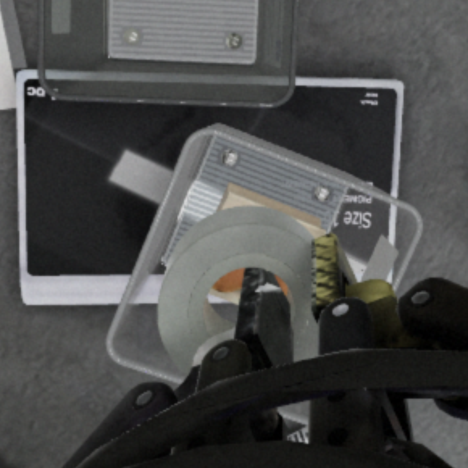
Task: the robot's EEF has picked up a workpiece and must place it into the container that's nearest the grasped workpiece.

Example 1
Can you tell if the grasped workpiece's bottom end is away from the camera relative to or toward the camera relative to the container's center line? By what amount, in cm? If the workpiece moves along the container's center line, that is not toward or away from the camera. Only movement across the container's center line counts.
toward, 1.6 cm
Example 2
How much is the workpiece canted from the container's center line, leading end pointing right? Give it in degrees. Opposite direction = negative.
0
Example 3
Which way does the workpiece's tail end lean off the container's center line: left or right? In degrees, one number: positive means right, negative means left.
0
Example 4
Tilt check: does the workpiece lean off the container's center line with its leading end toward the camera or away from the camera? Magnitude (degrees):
away, 2°
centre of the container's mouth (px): (266, 285)
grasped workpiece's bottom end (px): (247, 285)
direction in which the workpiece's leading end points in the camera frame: [-0.09, -0.10, 0.99]
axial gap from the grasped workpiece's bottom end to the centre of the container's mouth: 3.3 cm
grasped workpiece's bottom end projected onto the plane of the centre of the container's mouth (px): (244, 247)
